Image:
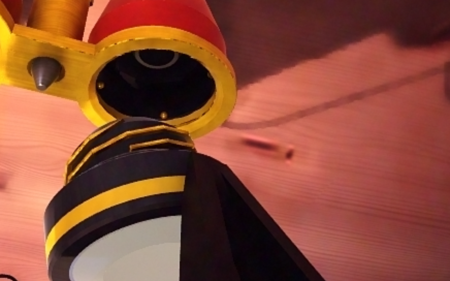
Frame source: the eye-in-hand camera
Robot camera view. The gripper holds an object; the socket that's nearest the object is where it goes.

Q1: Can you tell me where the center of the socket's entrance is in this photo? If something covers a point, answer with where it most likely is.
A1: x=155, y=97
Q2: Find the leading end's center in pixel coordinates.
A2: x=126, y=145
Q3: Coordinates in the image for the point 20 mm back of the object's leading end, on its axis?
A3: x=140, y=205
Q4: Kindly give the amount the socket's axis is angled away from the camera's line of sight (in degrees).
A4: 49.1
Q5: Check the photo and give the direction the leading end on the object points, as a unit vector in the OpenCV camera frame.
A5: [-0.21, -0.69, 0.69]
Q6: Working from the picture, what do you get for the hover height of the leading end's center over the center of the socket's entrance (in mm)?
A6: 23.5
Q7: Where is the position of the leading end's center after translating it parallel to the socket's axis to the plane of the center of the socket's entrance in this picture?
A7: x=131, y=86
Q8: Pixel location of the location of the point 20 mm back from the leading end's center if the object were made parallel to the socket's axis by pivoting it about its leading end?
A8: x=120, y=207
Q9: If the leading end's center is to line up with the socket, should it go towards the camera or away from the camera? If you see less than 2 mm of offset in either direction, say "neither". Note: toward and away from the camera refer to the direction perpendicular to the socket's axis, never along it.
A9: away
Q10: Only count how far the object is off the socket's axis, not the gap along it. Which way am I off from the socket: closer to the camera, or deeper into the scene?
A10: Closer to the camera.
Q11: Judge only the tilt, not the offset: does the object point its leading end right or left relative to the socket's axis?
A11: left
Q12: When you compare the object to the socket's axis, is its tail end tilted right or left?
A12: right
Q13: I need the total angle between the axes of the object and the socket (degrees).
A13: 15.2
